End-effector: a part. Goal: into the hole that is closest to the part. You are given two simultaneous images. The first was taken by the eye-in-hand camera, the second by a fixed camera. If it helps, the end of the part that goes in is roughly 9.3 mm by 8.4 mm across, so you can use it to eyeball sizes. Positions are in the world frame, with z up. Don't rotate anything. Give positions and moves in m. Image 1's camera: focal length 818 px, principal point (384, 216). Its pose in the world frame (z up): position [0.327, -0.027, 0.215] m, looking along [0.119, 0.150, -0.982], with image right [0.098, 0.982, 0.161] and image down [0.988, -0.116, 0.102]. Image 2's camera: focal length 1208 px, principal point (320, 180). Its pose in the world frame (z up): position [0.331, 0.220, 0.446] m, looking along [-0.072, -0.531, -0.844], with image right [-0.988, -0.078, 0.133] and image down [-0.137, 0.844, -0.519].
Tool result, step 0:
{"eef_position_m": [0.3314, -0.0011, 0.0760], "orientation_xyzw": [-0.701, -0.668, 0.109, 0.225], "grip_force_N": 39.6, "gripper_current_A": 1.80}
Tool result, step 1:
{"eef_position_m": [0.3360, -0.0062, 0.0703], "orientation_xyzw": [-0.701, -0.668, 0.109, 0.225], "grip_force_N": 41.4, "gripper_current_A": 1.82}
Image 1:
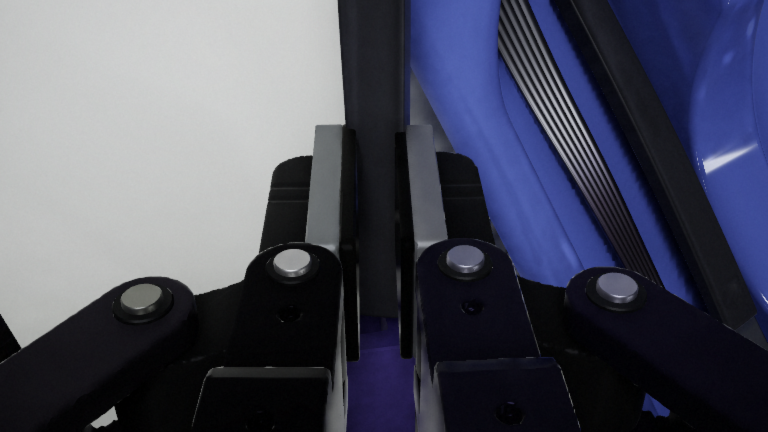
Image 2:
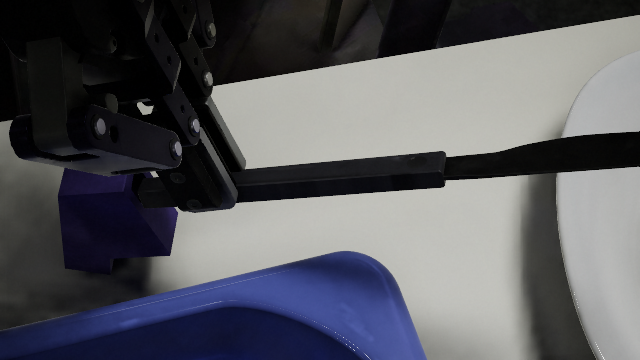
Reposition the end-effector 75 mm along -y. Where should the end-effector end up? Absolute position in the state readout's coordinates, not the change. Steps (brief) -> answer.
Now at [0.3360, -0.0062, 0.0703]
Move by [0.0000, -0.0750, 0.0000]
x: 0.3360 + 0.0000 = 0.3360
y: -0.0062 - 0.0750 = -0.0812
z: 0.0703 + 0.0000 = 0.0703
So: [0.3360, -0.0812, 0.0703]
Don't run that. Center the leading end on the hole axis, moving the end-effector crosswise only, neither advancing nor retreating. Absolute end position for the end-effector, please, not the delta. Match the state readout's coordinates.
[0.3356, -0.0112, 0.0695]
